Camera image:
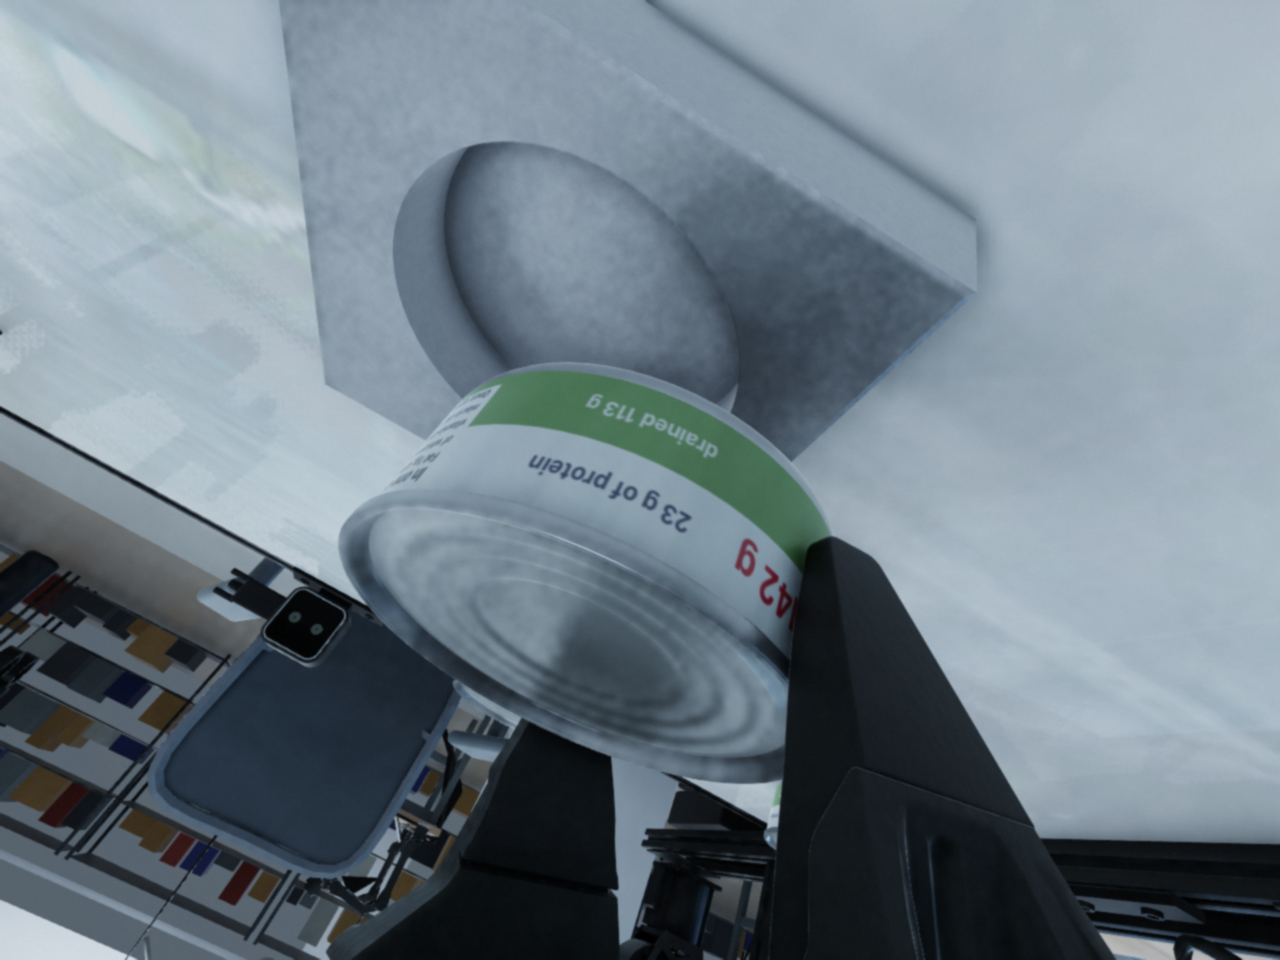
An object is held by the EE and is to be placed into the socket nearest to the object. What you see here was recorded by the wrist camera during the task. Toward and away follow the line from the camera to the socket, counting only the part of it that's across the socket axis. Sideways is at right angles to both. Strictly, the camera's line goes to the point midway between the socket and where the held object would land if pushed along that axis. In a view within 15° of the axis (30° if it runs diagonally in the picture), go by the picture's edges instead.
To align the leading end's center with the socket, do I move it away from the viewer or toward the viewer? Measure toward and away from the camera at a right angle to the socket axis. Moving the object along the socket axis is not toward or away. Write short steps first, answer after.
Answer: Leading end at (633, 519), socket at (558, 345)
Gap along the axis ≈ 29.8 mm
Pushed straight in, it lands at (678, 426)
Its miss has a component of 4.8 px away from the viewer
Scale that way ≈ 2.98 px/mm
Offset = 4.8 / 2.98 = 1.6 mm
So: toward

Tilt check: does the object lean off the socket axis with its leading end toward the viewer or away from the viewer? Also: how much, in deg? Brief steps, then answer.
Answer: Leading end at (633, 519)
30 mm back along its center line: (574, 645)
If it were straight, that would be at (573, 646)
The difference has a component of 0.3 px toward the viewer
At about 2.2 px/mm, that's 0.3 / 2.2 = 0.1 mm
Its tail end leans asin(0.1 / 30) = 0° that way
So: 0 deg
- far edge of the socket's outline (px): (516, 441)
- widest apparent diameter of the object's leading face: 397 px
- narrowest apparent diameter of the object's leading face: 229 px
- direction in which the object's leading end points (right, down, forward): [0.35, -0.71, 0.61]
